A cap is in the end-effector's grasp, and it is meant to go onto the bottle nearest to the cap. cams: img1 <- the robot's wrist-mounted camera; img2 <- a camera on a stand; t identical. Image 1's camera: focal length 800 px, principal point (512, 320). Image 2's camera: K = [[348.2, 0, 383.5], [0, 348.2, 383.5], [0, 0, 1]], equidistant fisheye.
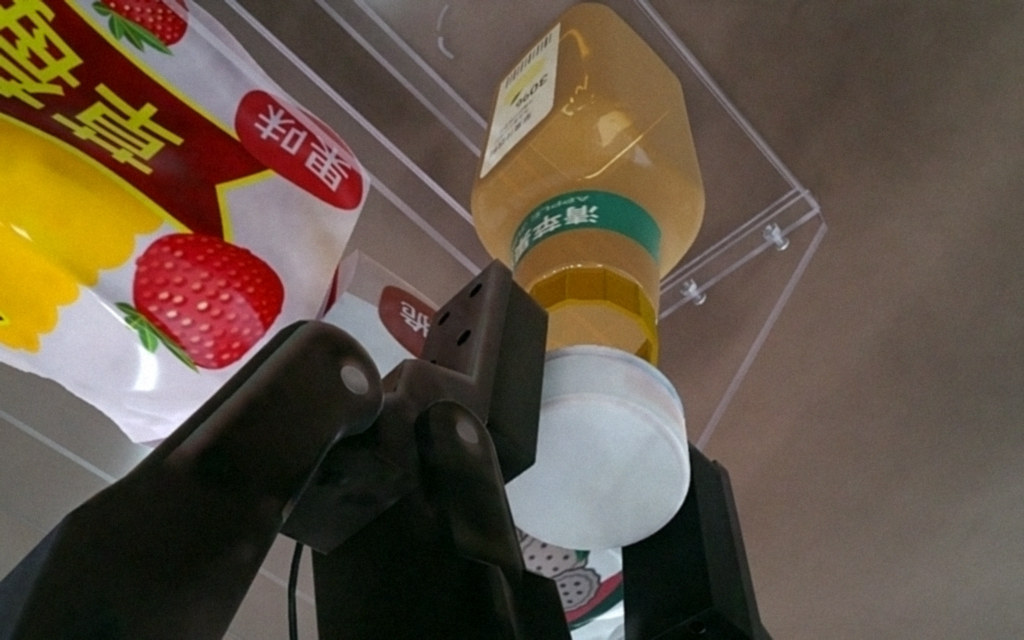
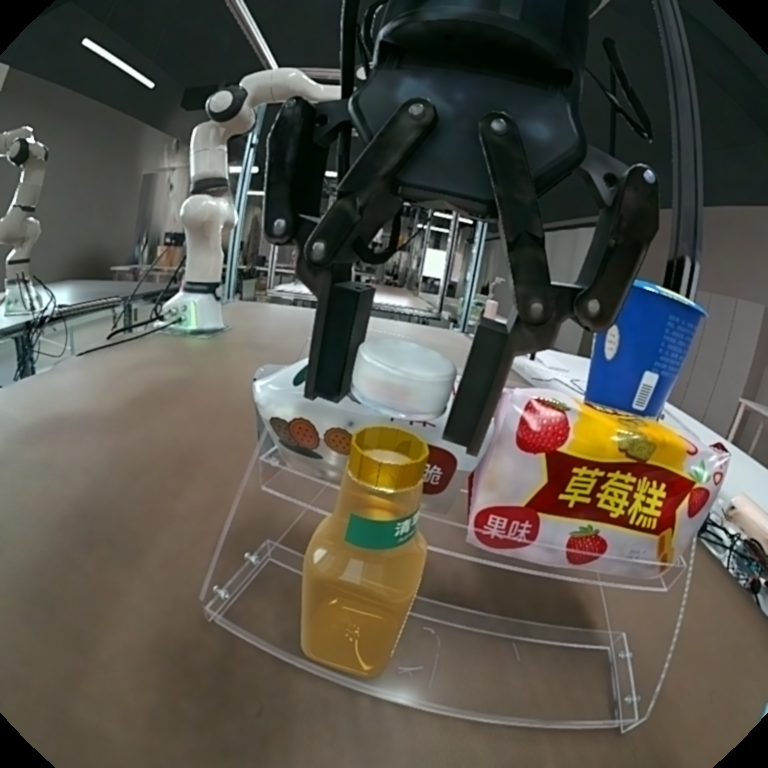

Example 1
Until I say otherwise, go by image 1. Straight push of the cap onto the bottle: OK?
No. Tilt the cap's tail end 6 degrees to the far side, pivoting on its leading end. Then guide it straight on.

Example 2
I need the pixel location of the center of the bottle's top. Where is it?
(585, 357)

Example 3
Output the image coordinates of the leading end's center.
(587, 424)

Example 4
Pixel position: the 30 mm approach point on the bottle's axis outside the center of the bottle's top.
(584, 454)

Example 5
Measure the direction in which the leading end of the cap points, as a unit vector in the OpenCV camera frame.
[0.09, -0.51, 0.85]

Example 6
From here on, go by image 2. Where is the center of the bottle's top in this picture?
(390, 443)

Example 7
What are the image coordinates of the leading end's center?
(399, 395)

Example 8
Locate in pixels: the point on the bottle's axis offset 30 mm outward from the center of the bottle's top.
(403, 375)

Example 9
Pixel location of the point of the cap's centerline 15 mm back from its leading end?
(408, 360)

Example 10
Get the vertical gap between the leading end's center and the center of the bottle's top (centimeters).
2.2 cm

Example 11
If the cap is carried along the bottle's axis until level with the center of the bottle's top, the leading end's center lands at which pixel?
(389, 443)

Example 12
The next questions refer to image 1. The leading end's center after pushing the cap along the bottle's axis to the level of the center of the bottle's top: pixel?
(587, 357)

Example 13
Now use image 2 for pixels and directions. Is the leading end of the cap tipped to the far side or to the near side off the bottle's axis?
far side
